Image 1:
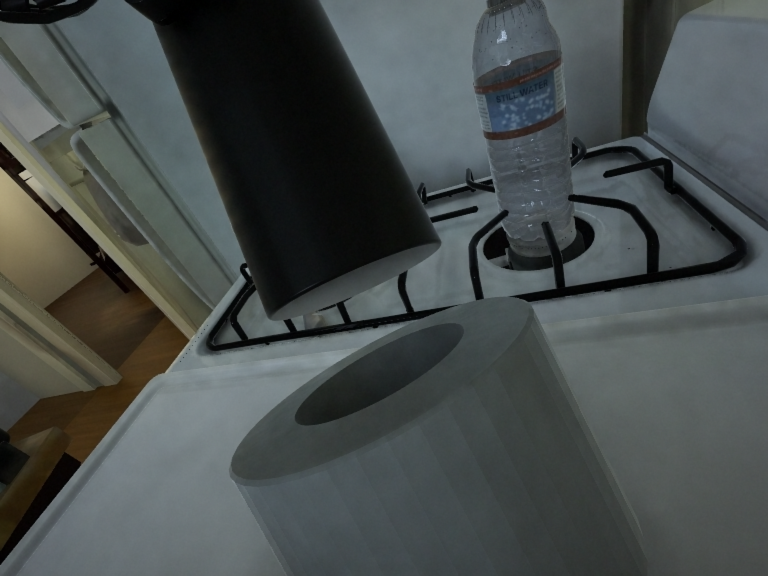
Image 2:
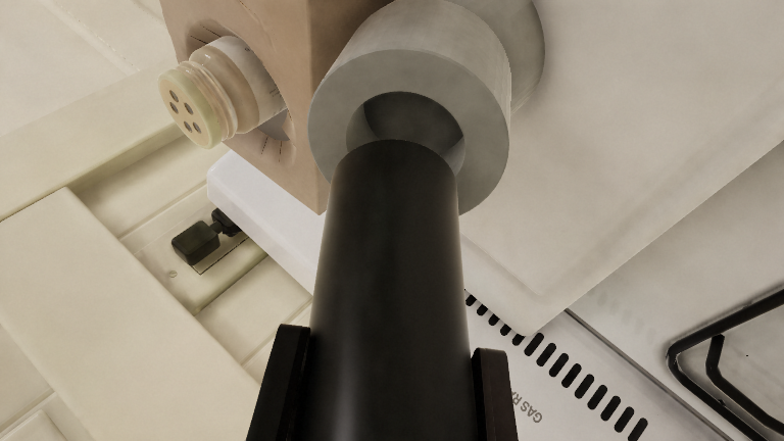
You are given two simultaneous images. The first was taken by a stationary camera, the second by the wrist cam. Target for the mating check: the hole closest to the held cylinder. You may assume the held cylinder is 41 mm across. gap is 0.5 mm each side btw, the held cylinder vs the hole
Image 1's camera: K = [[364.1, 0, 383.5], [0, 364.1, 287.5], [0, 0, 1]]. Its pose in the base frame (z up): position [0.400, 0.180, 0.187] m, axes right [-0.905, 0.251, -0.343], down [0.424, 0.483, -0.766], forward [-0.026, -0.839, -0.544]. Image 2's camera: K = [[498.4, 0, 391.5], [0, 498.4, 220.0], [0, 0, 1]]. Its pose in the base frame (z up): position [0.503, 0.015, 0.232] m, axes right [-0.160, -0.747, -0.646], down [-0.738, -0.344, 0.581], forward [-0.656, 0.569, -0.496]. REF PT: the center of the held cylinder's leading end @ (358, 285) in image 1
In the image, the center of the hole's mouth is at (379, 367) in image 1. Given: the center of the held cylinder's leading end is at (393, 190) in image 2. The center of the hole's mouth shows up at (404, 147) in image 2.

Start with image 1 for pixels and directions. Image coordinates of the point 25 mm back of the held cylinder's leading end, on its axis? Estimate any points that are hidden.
(314, 187)
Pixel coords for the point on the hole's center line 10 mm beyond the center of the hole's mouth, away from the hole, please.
(358, 329)
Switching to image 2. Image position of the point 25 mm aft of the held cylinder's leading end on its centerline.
(391, 245)
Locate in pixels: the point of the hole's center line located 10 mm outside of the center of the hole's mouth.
(399, 163)
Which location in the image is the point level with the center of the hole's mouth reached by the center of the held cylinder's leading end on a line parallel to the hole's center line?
(403, 158)
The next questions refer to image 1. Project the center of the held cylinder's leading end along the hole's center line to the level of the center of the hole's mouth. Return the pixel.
(397, 359)
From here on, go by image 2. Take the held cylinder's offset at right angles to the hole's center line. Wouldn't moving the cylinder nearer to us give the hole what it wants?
Yes
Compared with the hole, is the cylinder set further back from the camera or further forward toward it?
Further back
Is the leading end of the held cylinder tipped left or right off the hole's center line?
left
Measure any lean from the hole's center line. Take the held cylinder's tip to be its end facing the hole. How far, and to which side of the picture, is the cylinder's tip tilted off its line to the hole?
9.3° to the left
